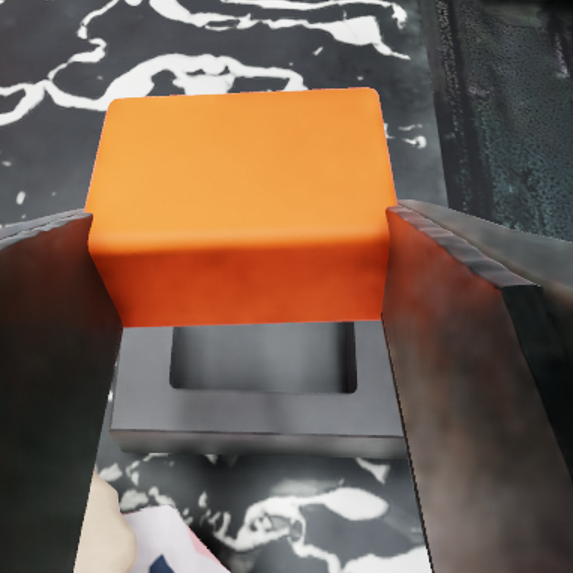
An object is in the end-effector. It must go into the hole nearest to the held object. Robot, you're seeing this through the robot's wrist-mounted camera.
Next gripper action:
Tilt the object's upper end 7° to the right and 11° toward the viewer, pivoting on its bottom. Move the object 5 mm to the right and 8 mm away from the viewer. Then slide it straight in.

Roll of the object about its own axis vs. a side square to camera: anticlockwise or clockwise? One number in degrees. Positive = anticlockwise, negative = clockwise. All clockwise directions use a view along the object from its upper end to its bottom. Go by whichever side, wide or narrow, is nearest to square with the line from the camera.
-6

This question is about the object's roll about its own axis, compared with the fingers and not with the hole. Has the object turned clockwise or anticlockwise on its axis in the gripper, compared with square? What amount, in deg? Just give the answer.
0°
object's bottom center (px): (249, 249)
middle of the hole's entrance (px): (264, 325)
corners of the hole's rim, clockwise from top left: (178, 262), (351, 269), (358, 394), (168, 388)
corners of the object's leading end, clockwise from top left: (133, 186), (369, 178), (390, 324), (109, 332)
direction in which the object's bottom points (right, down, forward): [0.05, 0.65, 0.76]
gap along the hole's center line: 57 mm
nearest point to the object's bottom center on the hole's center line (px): (283, 213)
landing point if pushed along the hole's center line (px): (240, 353)
